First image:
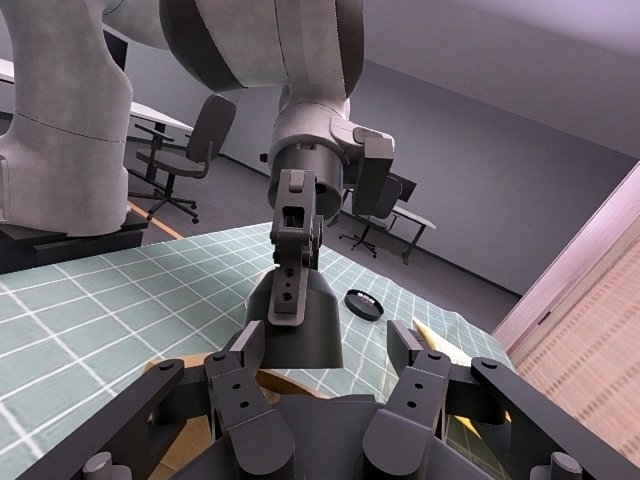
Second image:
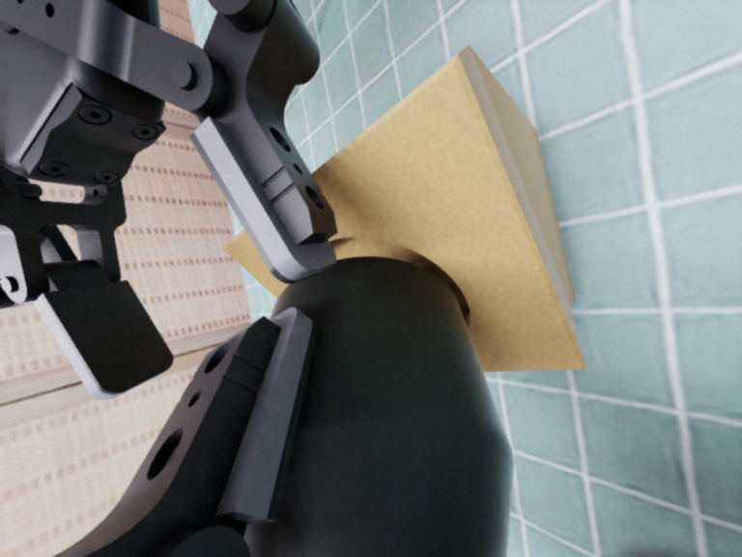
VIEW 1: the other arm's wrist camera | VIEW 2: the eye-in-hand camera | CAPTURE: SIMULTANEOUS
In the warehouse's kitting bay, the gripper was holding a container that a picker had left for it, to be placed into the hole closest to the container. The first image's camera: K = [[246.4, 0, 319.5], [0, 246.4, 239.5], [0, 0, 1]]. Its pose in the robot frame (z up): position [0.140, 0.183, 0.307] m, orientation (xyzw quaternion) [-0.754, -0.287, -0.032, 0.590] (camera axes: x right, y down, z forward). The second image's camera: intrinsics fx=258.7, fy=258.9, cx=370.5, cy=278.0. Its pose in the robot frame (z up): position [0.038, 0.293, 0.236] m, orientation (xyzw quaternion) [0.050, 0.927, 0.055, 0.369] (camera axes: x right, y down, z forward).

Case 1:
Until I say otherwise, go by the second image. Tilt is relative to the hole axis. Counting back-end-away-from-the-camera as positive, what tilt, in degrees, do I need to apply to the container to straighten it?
13.7 degrees
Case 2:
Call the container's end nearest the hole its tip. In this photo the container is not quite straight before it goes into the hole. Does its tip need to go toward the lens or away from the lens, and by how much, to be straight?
Toward the lens, 13.7°
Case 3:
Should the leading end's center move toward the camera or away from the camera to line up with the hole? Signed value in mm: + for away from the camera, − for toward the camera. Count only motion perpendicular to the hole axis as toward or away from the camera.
+0.7
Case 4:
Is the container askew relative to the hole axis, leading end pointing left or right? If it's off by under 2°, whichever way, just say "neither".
left
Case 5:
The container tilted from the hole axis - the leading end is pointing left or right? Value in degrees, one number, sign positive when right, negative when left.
-18.3
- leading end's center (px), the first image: (290, 368)
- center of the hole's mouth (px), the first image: (282, 391)
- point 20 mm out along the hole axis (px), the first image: (294, 361)
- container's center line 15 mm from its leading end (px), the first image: (291, 345)
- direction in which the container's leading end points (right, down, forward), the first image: [0.00, 0.89, -0.45]
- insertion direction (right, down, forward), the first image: [-0.37, 0.87, -0.33]
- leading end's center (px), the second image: (367, 336)
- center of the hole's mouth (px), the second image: (378, 310)
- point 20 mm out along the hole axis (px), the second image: (362, 347)
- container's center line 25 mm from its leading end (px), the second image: (368, 394)
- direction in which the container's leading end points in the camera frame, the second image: [-0.03, -0.59, 0.81]
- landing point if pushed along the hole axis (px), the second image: (378, 309)
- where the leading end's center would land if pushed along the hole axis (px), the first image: (281, 390)
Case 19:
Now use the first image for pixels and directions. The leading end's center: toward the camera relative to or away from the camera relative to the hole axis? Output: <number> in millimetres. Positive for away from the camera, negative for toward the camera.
-0.5
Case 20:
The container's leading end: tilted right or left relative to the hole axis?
right
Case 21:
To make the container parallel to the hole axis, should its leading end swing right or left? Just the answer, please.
left
